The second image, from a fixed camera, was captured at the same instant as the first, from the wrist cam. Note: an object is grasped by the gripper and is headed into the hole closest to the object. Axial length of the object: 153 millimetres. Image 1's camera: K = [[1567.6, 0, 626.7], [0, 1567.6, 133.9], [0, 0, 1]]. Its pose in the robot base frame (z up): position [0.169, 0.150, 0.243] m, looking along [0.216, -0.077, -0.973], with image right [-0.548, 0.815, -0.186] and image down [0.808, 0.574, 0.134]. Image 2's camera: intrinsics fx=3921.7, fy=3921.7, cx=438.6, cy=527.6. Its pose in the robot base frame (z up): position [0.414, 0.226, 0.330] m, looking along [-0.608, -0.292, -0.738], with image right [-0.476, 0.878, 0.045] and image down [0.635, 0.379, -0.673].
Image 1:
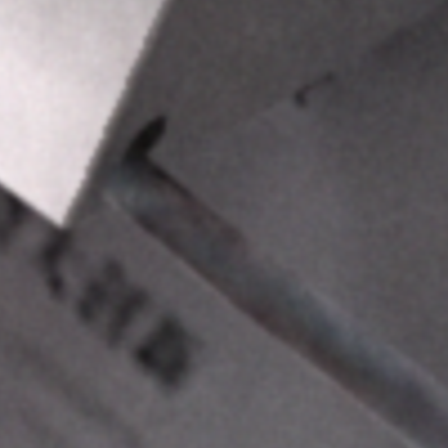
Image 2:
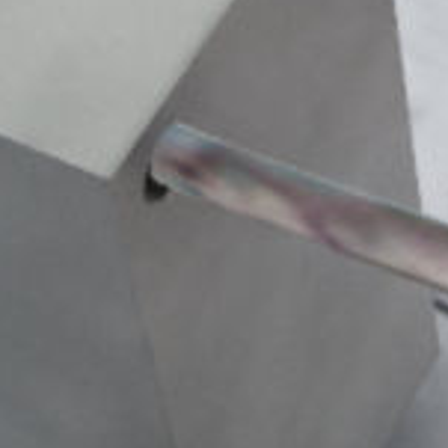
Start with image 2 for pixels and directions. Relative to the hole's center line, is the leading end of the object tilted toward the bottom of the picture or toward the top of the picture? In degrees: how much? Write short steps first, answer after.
Leading end at [166, 152]
10 mm back along its center line: [278, 193]
If it were straight, that would be at [279, 198]
The difference has a component of 4.3 px toward the top of the picture
At about 13.2 px/mm, that's 4.3 / 13.2 = 0.3 mm
Its tail end leans asin(0.3 / 10) = 2° that way, so its leading end points toward the bottom of the picture
=> Down, 2°
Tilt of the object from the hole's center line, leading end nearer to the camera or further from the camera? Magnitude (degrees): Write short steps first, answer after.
If it were straight, the object would be seen about 67° from end-on
It's seen about 64° from end-on
Its tail end leans 67 - 64 = 3° nearer to the camera, so its leading end points further from the camera
=> Further, 3°
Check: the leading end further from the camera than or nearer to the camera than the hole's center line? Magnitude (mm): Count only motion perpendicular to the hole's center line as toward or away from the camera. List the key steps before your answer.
Image 2: leading end at [166, 152], hole at [163, 169]
Image 1: leading end at [124, 176], hole at [143, 143]
Let g be the gap along the axis, d the offset away from image 2's camera, and s the offset downward in image 2
s ≈ -1.3 mm
In image 2 it looks -0.3 mm out along the axis: 0.92 g + 0.39 d = -0.3
In image 1 it looks 3.0 mm across the axis (down is positive): -0.91 d + 0.4 s = 3.0
Solving: g = 1.3 mm, d = -3.9 mm
=> Nearer, 3.9 mm
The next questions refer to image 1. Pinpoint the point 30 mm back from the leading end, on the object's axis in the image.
[410, 400]
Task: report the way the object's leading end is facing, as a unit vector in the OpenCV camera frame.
[-0.80, -0.59, 0.13]
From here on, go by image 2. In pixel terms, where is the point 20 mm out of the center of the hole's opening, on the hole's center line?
[388, 261]
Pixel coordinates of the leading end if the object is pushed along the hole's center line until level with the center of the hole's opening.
[151, 146]
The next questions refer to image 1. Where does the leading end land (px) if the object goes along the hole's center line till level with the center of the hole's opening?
[111, 166]
